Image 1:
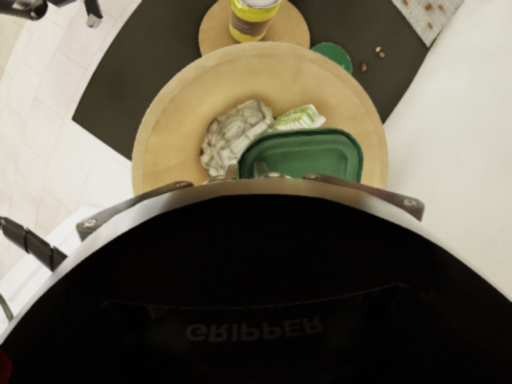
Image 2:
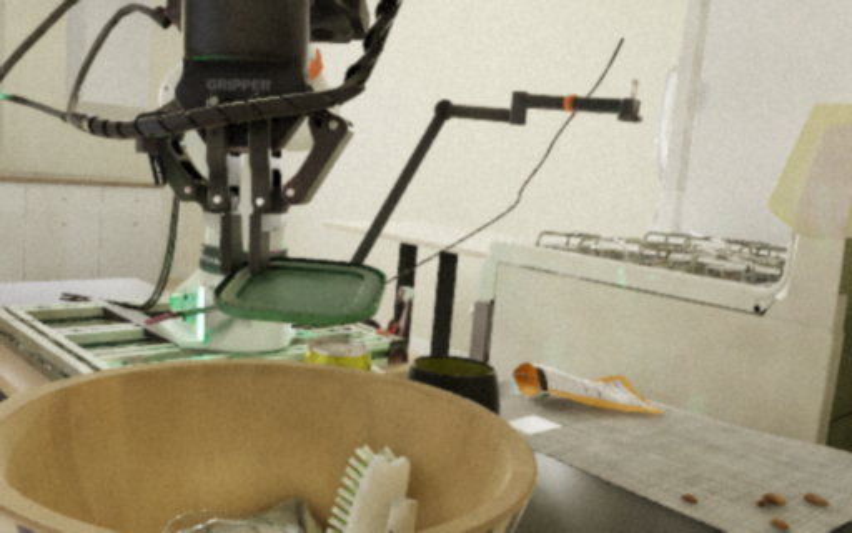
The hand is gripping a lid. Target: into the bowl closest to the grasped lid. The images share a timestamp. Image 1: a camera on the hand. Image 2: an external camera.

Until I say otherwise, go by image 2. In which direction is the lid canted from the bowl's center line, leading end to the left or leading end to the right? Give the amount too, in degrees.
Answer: 3° right
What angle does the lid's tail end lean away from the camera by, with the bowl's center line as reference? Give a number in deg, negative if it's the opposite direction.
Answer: -10
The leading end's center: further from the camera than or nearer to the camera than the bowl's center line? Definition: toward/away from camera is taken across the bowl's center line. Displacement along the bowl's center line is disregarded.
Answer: Further
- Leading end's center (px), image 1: (301, 189)
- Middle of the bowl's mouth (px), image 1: (273, 185)
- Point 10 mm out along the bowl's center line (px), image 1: (275, 188)
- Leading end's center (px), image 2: (303, 293)
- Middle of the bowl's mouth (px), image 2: (273, 429)
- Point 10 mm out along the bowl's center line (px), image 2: (274, 413)
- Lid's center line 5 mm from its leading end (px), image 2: (303, 285)
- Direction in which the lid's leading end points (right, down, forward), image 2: [-0.06, 0.95, 0.31]
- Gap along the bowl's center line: 78 mm
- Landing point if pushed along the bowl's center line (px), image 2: (294, 418)
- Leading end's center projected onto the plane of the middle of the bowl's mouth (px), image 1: (279, 164)
